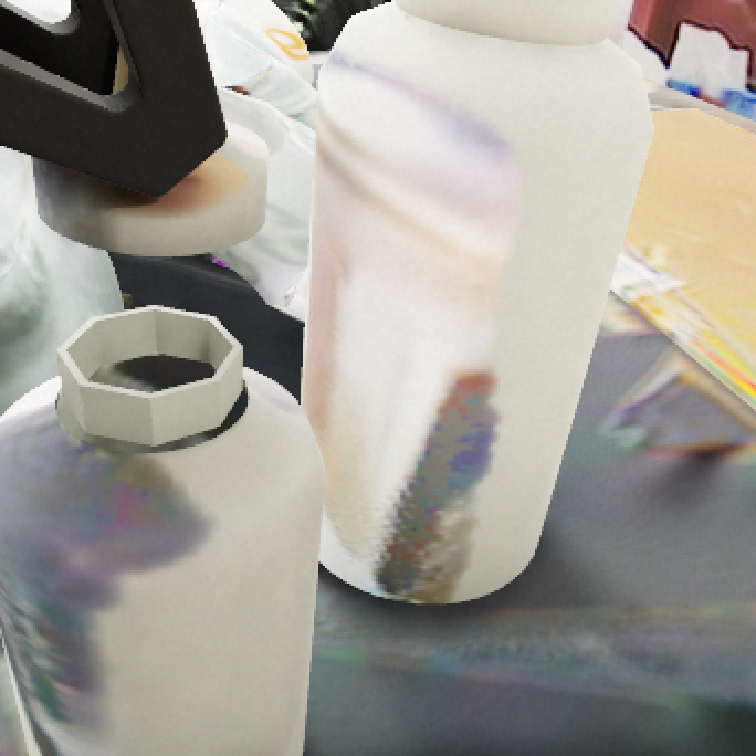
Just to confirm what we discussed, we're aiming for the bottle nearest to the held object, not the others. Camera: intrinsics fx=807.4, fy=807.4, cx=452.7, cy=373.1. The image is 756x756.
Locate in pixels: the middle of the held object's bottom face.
(156, 212)
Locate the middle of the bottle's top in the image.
(152, 347)
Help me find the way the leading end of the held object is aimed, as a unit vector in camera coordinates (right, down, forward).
[-0.17, 0.83, 0.54]
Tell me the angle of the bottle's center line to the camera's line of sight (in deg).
58°
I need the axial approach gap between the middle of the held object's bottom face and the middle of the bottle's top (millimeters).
23 mm
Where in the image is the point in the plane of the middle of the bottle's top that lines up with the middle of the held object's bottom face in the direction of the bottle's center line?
(163, 327)
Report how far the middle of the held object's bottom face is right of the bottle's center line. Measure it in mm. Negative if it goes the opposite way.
2
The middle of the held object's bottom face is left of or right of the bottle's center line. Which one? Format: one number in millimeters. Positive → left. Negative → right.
-2
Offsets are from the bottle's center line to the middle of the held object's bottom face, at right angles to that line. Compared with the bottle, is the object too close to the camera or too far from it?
Too far
